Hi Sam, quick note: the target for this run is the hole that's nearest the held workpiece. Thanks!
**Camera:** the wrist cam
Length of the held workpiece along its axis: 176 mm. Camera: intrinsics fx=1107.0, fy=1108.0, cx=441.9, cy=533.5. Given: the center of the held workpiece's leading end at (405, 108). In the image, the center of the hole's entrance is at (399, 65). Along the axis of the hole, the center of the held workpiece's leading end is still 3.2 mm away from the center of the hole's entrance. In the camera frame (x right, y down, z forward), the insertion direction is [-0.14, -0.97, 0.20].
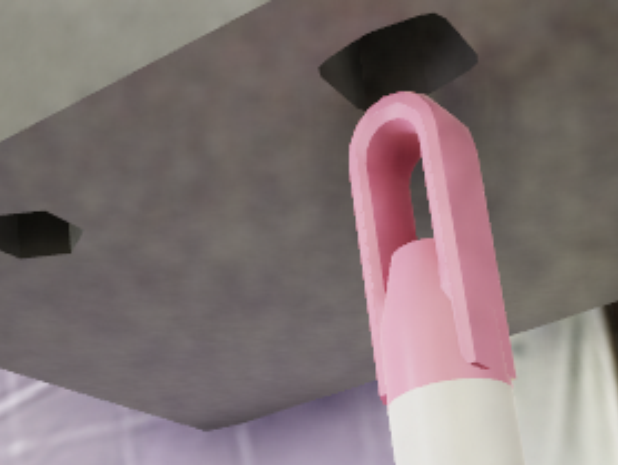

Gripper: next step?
Shift the held workpiece 2.9 mm to the near side. Then slide it straight in.
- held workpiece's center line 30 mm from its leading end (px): (446, 373)
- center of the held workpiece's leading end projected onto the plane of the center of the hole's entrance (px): (401, 81)
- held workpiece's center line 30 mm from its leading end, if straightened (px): (445, 372)
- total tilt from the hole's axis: 0 degrees
